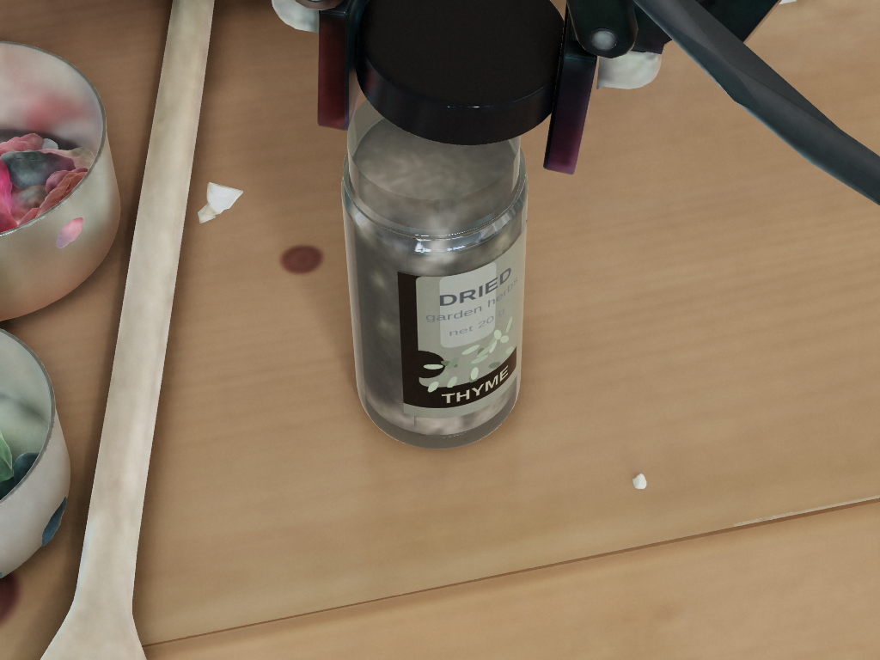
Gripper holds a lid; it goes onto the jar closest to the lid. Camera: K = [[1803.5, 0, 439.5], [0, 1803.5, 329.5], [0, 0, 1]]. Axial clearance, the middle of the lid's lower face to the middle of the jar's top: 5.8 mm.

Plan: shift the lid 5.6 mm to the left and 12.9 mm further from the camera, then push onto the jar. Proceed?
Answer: Not yet. That move goes the wrong way. Swing the lid's back end 5 degrees to the left, pivoting on its bottom. Shift the lid 5.6 mm to the left and 12.9 mm nearer to the camera. Then guide it straight on.

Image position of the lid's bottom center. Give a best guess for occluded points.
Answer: [460, 70]

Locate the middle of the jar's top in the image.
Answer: [433, 135]

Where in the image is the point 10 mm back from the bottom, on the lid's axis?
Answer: [464, 34]

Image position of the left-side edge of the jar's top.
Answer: [346, 136]

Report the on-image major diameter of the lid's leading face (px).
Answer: 209 px

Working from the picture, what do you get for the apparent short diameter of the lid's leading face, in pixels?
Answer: 144 px

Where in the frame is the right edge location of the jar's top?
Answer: [520, 134]

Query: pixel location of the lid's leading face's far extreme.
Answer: [458, 0]

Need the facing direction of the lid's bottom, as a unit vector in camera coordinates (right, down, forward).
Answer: [-0.08, 0.62, 0.78]

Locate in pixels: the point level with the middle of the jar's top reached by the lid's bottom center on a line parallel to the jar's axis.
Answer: [460, 91]

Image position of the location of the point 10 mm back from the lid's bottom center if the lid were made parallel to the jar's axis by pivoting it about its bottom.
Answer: [459, 34]

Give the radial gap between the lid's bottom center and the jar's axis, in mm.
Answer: 14.1 mm
